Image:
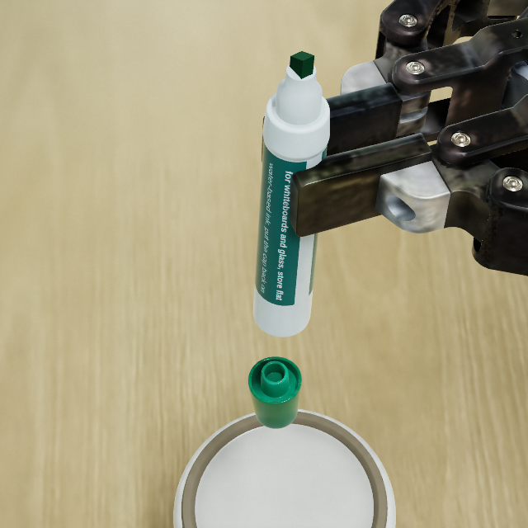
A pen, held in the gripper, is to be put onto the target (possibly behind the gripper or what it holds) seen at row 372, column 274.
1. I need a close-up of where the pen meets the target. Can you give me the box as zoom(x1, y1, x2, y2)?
zoom(190, 260, 360, 430)
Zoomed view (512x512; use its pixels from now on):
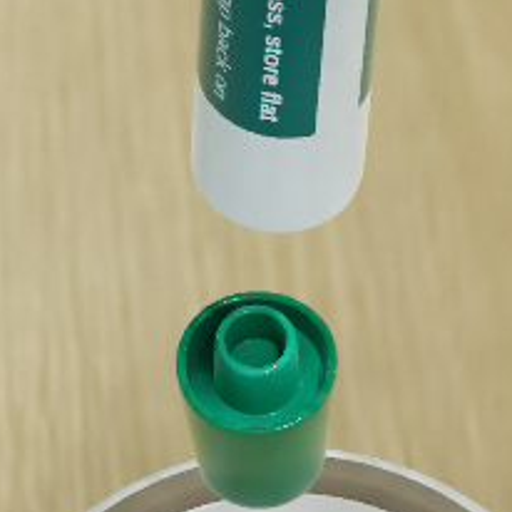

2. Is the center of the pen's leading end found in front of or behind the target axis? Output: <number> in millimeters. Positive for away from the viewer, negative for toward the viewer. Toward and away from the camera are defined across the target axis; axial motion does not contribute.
1
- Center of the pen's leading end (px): [276, 162]
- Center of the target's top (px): [255, 339]
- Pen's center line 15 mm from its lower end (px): [283, 81]
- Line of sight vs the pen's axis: 34°
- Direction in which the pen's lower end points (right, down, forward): [-0.03, 0.59, 0.81]
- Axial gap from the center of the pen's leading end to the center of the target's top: 36 mm
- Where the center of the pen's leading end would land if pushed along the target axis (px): [281, 329]
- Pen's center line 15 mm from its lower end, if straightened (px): [274, 85]
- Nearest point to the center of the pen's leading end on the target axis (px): [248, 172]
